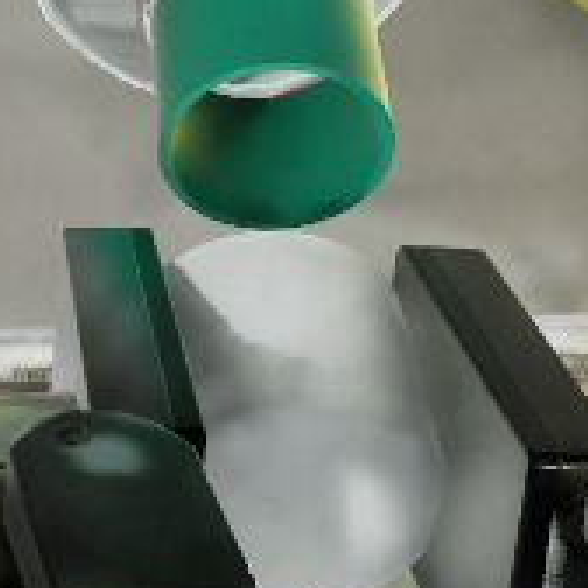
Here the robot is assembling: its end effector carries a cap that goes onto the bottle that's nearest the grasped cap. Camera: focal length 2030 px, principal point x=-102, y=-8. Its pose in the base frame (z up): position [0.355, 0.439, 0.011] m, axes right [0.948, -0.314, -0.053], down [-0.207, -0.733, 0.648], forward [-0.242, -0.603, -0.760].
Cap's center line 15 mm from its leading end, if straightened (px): x=276, y=490
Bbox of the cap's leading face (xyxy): [118, 229, 403, 434]
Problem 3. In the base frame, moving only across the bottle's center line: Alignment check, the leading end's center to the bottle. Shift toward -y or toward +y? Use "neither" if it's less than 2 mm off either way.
+y
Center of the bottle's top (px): x=276, y=149
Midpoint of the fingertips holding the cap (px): x=252, y=368
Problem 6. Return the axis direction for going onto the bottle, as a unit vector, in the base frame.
[0.00, 0.00, -1.00]
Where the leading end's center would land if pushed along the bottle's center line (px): x=243, y=183
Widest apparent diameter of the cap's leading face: 285 px
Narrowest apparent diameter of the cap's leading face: 203 px
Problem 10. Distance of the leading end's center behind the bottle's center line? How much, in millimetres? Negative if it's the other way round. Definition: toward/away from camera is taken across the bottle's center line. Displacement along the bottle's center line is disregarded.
3.8
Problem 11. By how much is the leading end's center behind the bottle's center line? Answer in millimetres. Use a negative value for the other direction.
3.8
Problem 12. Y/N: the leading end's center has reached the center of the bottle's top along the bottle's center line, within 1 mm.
No
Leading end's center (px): x=260, y=336
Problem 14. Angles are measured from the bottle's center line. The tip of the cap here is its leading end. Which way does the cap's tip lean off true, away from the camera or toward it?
Away
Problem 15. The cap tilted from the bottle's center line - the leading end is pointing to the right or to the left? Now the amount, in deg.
Left, 4°
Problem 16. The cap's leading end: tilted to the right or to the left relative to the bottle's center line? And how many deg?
Left, 4°
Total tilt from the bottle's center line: 7°
